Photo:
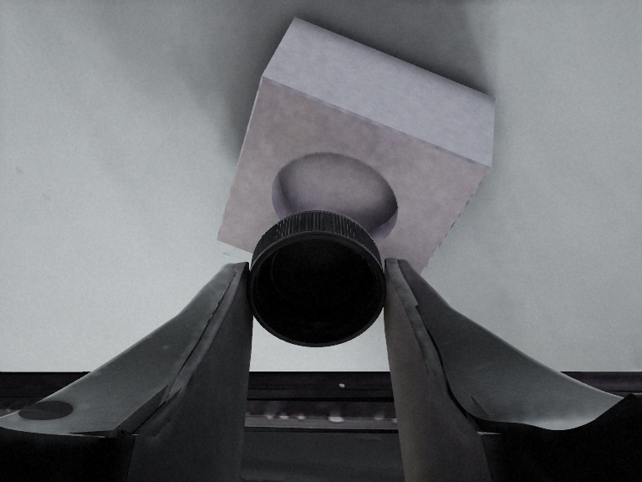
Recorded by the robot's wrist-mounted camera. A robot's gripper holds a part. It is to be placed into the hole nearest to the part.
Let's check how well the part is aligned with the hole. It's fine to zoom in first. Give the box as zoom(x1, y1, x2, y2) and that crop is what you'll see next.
zoom(230, 80, 470, 320)
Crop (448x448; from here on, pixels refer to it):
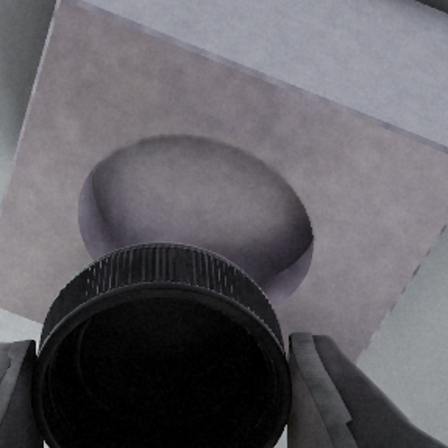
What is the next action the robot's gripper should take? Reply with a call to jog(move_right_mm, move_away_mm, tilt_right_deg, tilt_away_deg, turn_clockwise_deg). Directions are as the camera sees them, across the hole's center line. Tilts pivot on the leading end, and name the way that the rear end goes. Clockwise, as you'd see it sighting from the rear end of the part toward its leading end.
jog(-0.2, -1.6, -10, 15, 0)
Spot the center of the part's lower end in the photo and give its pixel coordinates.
(161, 340)
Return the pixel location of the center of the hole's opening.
(193, 234)
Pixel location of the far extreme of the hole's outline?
(168, 314)
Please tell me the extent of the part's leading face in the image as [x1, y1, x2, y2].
[44, 237, 278, 433]
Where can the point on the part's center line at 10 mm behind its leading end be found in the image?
(161, 387)
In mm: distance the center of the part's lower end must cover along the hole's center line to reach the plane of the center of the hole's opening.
18.7 mm
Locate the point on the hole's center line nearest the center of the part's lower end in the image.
(162, 331)
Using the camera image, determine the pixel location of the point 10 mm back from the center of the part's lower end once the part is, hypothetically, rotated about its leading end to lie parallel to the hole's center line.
(142, 399)
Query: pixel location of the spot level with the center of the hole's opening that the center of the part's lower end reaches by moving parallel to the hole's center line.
(192, 243)
